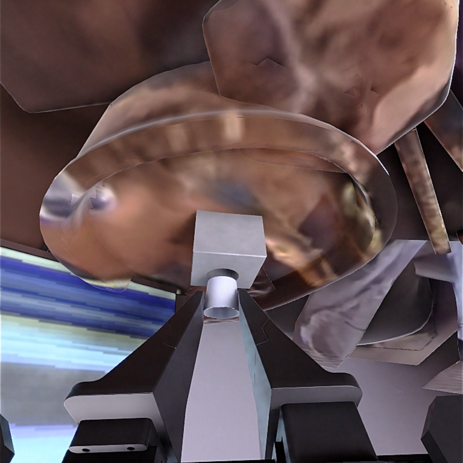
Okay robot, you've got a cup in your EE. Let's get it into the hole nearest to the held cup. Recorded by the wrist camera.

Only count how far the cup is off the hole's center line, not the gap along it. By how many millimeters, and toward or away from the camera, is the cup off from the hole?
4.2 mm toward the camera.

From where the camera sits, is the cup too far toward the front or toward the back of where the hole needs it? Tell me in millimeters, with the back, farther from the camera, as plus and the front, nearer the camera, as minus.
-4.2 mm

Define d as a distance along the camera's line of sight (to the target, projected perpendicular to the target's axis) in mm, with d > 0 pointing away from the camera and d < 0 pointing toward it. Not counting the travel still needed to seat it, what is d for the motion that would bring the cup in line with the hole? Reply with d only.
4.2
